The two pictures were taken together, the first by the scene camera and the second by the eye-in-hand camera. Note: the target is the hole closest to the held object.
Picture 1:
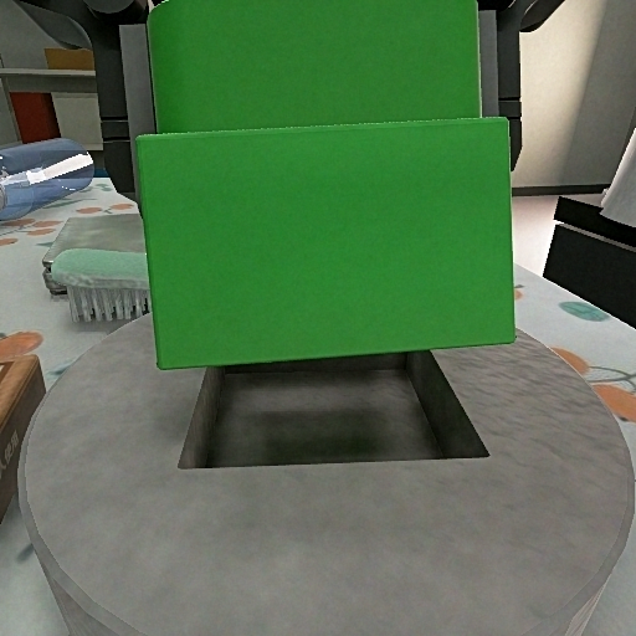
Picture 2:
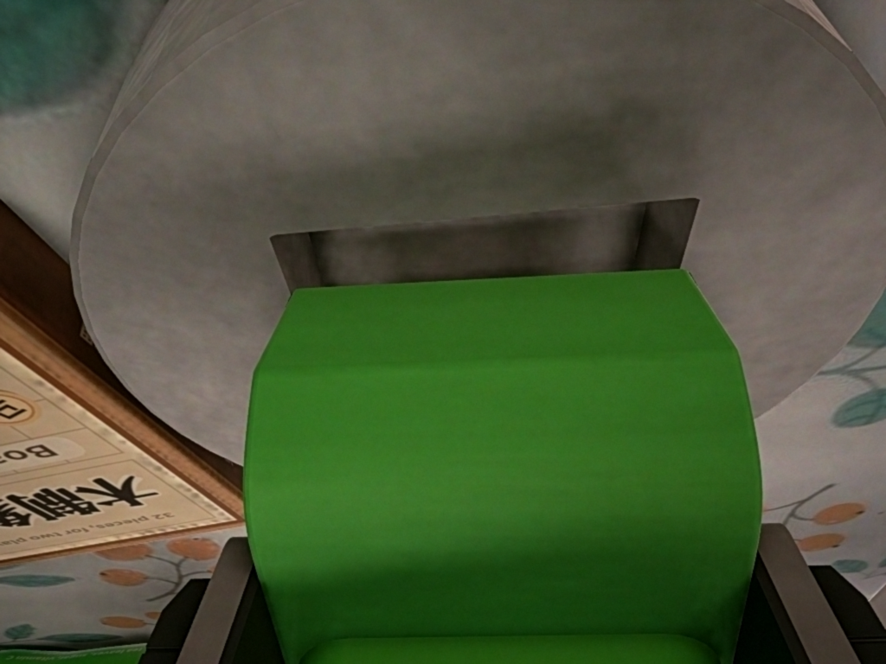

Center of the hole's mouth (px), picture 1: (325, 373)
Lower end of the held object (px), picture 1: (327, 335)
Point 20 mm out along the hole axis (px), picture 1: (326, 306)
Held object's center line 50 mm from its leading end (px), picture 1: (312, 122)
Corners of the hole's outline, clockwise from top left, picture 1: (220, 321), (411, 317), (491, 457), (176, 469)
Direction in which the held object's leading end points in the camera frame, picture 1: [0.07, 0.99, 0.08]
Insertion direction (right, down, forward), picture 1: [-0.01, 0.89, 0.45]
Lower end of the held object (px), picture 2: (494, 435)
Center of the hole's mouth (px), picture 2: (487, 346)
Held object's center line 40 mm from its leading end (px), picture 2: (502, 631)
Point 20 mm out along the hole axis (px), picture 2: (498, 441)
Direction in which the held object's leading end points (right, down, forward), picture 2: [0.04, -0.50, 0.86]
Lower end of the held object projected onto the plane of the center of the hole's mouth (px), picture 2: (486, 365)
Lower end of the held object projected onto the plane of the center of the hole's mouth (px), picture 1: (325, 387)
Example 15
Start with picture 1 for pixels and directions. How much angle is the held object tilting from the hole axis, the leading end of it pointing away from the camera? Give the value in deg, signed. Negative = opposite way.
-22
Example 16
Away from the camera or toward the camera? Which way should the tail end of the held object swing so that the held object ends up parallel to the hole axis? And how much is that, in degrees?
Toward, 22°
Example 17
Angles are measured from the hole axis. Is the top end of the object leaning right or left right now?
Left
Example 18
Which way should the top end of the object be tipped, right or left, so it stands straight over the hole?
It should be tipped right.
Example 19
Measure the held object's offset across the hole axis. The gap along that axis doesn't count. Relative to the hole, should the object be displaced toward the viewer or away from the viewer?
Away from the viewer
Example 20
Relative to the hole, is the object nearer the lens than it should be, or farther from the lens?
Nearer
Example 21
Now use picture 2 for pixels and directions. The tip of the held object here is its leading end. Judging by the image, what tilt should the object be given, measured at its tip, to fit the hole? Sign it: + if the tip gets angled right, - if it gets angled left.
-2°
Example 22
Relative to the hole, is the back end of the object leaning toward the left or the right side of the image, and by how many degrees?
Toward the left side, 2 degrees
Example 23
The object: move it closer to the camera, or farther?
Closer
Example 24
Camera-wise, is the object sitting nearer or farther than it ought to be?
farther
